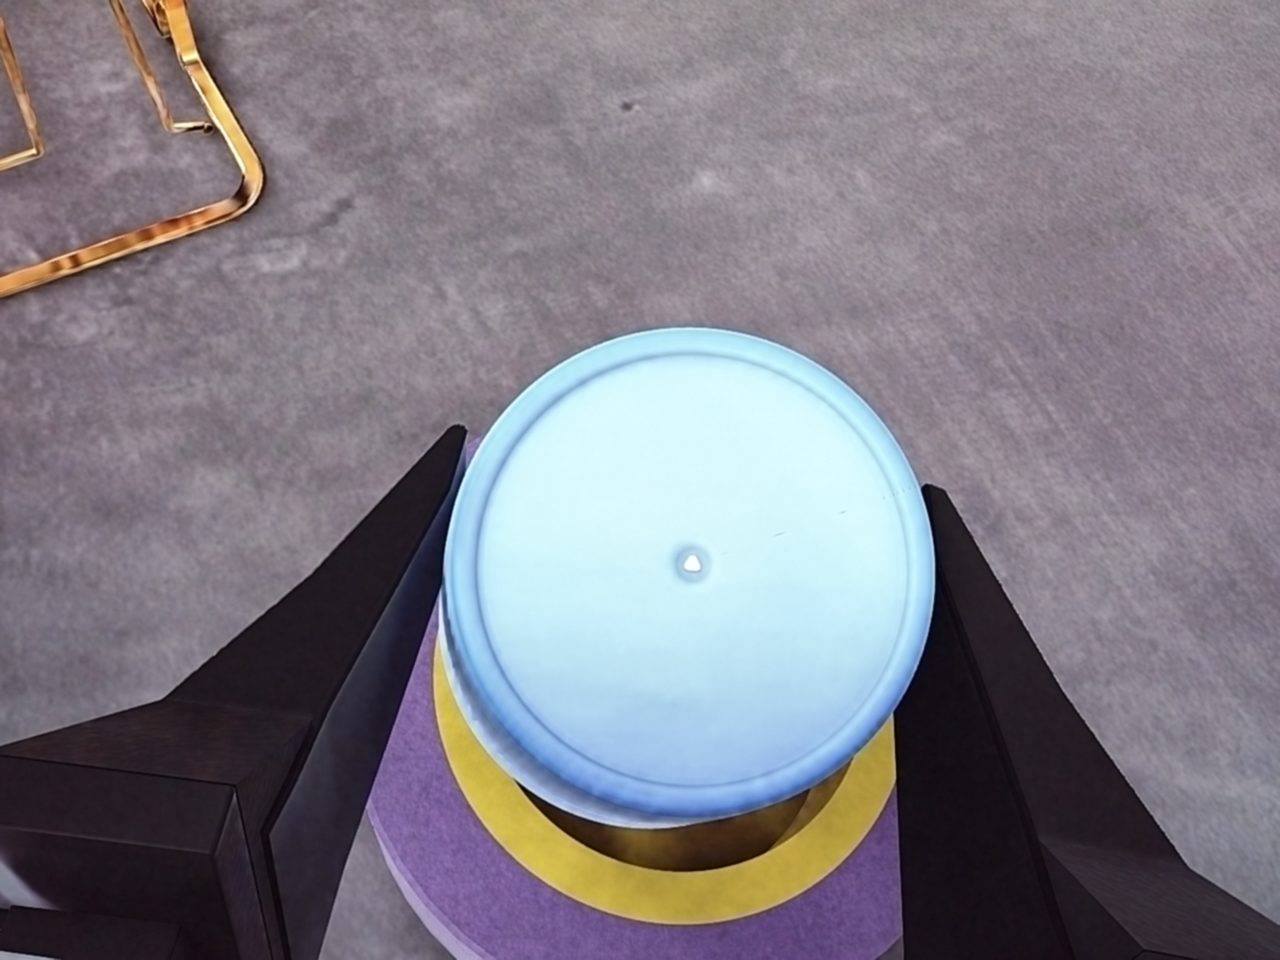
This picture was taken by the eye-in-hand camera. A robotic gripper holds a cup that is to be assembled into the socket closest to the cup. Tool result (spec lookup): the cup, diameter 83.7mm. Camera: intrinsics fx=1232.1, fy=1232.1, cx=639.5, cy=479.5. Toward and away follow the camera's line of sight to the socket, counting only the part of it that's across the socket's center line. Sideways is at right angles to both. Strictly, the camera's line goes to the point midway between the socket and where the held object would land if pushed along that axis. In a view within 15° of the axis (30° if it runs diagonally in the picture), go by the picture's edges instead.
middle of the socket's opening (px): (677, 669)
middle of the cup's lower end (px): (650, 611)
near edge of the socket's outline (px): (587, 847)
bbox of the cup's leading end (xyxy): [440, 407, 857, 825]
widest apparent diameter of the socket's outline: 391 px
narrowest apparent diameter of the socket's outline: 369 px
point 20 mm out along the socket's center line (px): (693, 642)
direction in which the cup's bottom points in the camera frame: [-0.04, 0.16, 0.99]
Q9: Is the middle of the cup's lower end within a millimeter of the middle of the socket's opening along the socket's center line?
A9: no
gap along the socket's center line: 25.1 mm
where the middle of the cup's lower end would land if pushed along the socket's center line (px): (634, 648)
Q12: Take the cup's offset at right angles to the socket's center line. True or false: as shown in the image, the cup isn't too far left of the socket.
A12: False
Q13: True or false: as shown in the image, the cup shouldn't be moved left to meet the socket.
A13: True
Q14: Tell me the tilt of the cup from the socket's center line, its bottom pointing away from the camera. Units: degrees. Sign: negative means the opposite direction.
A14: 17
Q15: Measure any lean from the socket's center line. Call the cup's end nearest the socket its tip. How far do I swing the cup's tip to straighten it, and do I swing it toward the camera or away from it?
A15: 17°, toward the camera
